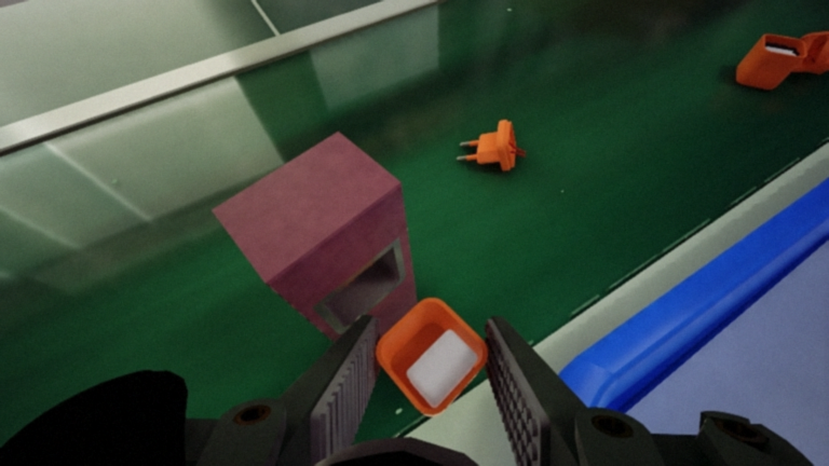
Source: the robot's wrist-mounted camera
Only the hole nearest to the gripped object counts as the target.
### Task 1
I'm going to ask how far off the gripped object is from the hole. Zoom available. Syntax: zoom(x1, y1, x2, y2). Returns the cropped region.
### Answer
zoom(300, 160, 550, 410)
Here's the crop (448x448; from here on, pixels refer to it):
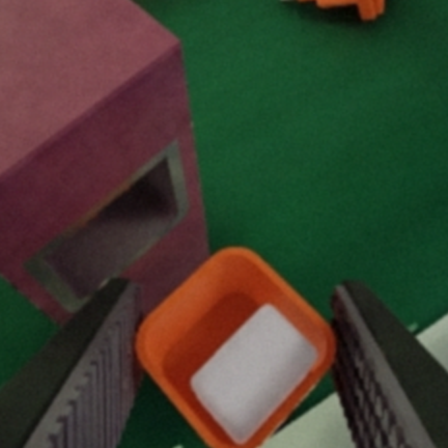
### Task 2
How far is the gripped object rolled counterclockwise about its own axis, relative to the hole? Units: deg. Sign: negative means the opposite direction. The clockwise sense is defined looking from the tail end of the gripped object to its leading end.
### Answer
1
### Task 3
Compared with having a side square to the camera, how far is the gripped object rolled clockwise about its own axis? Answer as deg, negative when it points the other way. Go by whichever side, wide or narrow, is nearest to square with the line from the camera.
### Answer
6
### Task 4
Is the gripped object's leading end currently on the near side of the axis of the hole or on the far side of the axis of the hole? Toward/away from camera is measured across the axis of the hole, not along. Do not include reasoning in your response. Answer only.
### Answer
Far side
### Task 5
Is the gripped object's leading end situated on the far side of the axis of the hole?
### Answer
Yes
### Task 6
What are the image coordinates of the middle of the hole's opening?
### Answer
[120, 234]
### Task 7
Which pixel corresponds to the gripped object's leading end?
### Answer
[187, 304]
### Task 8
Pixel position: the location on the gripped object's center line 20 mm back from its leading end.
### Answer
[247, 368]
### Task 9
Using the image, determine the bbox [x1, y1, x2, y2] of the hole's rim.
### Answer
[41, 156, 179, 302]
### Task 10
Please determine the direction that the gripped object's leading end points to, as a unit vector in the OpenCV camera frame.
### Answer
[-0.68, -0.61, 0.41]
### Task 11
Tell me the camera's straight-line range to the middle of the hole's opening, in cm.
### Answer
14.0 cm
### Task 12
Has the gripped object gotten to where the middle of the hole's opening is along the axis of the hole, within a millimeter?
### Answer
No
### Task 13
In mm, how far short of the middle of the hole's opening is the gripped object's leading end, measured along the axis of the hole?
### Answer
20 mm
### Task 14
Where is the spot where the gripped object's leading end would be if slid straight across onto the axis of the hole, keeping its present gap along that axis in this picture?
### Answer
[177, 296]
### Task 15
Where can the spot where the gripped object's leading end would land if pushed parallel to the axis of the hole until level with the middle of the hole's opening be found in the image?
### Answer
[133, 245]
